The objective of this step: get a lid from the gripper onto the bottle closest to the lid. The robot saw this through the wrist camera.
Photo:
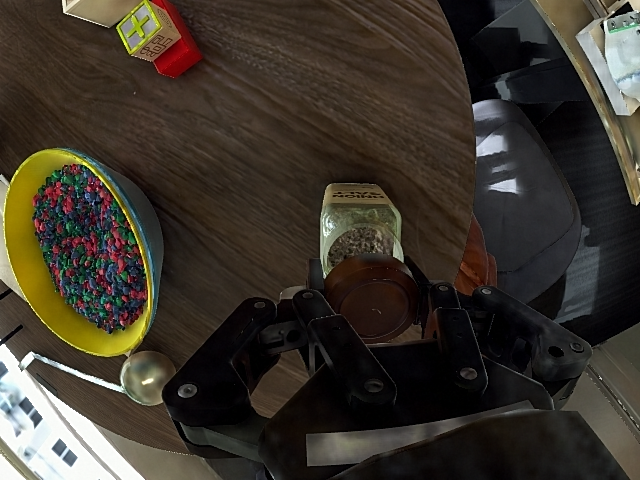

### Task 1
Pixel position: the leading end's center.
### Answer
(368, 294)
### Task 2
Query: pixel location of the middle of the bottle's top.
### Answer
(363, 262)
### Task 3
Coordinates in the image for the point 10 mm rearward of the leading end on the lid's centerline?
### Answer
(372, 307)
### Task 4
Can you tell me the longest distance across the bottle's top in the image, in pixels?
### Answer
81
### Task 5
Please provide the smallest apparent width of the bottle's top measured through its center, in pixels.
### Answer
74
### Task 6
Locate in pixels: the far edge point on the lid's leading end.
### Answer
(374, 329)
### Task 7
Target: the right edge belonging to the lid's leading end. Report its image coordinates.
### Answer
(414, 283)
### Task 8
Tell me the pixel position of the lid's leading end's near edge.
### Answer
(360, 253)
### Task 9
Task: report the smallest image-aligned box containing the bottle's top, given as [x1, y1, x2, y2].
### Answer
[323, 223, 403, 298]
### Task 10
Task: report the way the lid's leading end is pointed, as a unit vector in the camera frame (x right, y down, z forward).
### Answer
[-0.05, -0.44, 0.90]
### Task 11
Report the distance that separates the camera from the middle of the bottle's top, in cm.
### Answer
15.2 cm
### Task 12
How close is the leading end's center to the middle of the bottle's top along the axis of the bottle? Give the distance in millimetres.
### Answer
7.3 mm
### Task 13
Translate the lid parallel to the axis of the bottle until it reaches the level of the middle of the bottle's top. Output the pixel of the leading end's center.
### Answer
(366, 287)
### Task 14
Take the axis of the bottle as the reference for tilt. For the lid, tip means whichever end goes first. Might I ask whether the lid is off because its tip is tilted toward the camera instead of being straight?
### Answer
Yes
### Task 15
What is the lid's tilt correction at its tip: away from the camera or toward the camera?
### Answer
The tip needs 8° away from the camera.
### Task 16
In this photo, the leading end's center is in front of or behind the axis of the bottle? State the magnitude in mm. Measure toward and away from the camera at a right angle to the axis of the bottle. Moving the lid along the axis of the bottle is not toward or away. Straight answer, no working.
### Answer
13.5 mm behind
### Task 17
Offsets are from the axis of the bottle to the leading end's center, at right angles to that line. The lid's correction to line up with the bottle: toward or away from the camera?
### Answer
Toward
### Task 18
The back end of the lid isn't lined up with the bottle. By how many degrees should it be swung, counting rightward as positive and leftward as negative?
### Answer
-4°
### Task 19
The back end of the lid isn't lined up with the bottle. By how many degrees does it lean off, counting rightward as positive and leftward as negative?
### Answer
+4°
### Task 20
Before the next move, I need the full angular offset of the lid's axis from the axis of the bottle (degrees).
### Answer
9
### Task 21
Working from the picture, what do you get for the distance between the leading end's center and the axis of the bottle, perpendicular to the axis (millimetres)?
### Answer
13.5
